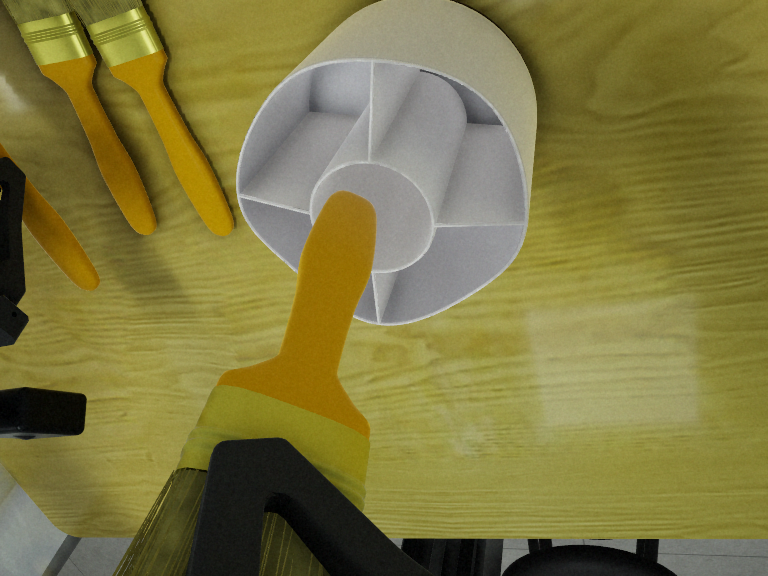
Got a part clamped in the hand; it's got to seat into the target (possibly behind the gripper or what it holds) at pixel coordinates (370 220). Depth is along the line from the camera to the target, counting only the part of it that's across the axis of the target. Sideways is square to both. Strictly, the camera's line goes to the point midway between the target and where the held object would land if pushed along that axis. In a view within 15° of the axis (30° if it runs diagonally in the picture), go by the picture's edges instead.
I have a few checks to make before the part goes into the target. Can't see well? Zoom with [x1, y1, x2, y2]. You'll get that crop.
[200, 0, 540, 340]
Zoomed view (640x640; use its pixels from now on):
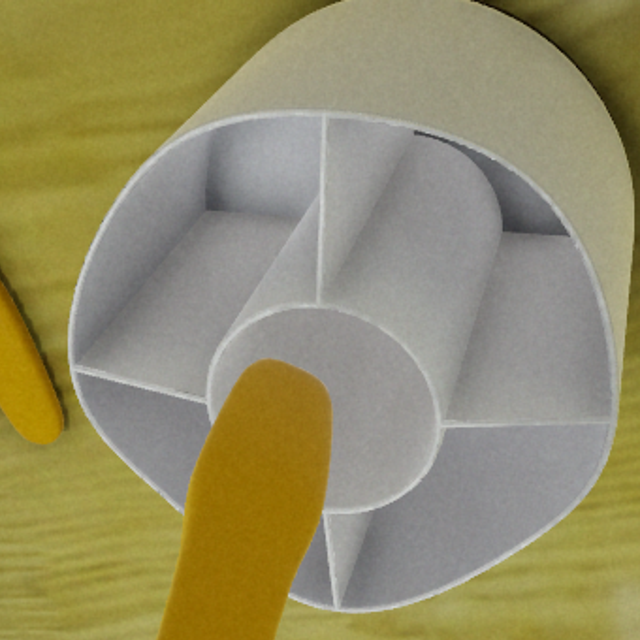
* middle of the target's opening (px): [321, 414]
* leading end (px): [291, 375]
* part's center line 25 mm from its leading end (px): [274, 434]
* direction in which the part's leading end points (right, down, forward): [0.08, -0.53, 0.84]
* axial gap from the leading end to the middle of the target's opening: 16 mm
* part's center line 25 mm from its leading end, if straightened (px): [256, 440]
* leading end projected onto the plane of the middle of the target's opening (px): [311, 337]
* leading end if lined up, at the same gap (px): [303, 454]
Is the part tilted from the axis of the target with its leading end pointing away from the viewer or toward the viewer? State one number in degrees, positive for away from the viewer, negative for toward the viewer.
6
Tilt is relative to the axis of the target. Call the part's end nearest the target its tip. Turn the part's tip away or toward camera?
toward
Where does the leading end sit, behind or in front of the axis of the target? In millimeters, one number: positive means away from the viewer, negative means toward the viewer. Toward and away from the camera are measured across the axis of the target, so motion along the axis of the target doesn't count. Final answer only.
-16
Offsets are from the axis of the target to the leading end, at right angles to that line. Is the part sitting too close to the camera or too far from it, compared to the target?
Too close
